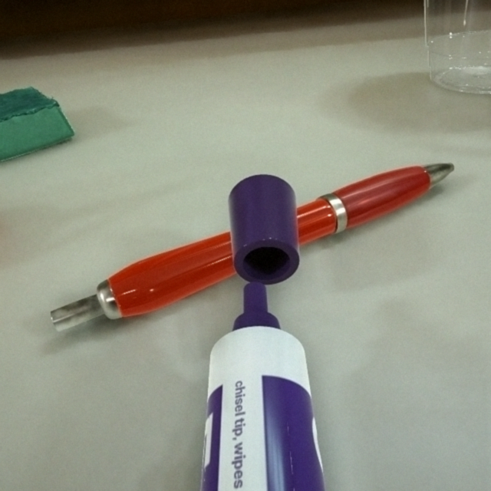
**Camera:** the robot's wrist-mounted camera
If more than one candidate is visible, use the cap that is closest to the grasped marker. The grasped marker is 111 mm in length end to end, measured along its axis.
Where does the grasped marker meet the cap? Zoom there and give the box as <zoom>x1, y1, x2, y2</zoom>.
<zoom>170, 220, 390, 440</zoom>
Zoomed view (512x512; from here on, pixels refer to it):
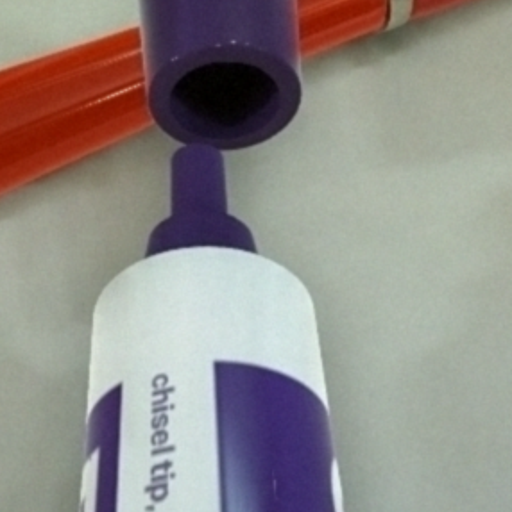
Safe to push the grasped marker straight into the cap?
No. Tilt the grasped marker's rear end 5.7° away from the camera, pivoting on its leading end. Move the grasped marker 3 mm right. Then slide it straight in.
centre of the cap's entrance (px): [224, 101]
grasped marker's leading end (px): [196, 148]
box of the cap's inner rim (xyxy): [168, 61, 280, 139]
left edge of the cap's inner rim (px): [168, 105]
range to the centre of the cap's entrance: 9.5 cm
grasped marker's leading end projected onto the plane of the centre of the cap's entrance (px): [194, 89]
